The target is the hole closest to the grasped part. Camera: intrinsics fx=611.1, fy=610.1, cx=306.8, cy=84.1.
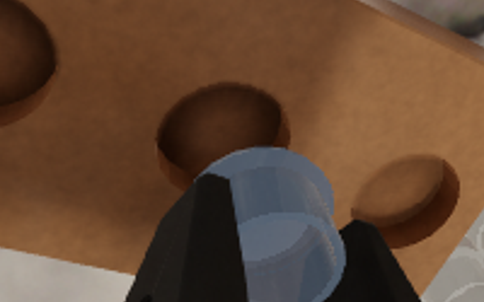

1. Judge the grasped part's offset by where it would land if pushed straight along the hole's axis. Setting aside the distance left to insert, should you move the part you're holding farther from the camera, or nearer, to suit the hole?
Farther

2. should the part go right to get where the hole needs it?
no
